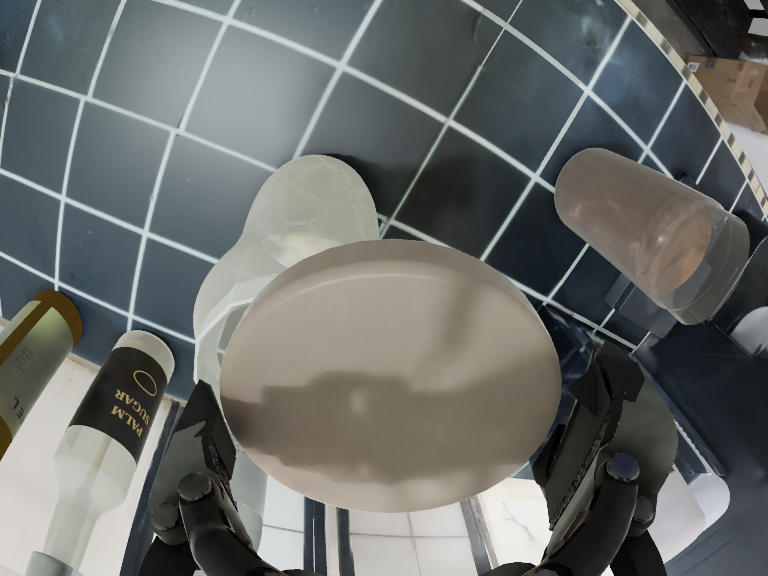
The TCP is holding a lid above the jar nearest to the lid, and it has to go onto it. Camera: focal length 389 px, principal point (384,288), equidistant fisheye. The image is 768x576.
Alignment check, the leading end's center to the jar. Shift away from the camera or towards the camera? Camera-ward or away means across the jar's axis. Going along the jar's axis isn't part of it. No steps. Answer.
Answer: away
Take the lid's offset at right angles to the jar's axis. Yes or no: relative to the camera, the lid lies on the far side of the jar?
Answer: No
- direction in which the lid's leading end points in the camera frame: [0.01, -0.45, 0.89]
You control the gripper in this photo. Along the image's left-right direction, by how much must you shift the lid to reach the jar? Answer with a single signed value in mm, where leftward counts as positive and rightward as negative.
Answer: +33.0 mm
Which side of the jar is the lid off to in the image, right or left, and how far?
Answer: Right, 33.0 mm
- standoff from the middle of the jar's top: 12.3 mm
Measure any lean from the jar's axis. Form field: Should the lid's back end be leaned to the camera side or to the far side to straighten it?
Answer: The back end should be leaned 3° to the far side.
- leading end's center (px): (390,389)
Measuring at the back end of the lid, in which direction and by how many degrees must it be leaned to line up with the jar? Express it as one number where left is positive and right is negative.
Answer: -7°
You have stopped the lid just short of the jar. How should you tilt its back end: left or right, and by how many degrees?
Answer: Right, 7°
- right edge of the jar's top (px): (401,379)
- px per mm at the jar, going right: 2.7
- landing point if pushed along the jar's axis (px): (386,365)
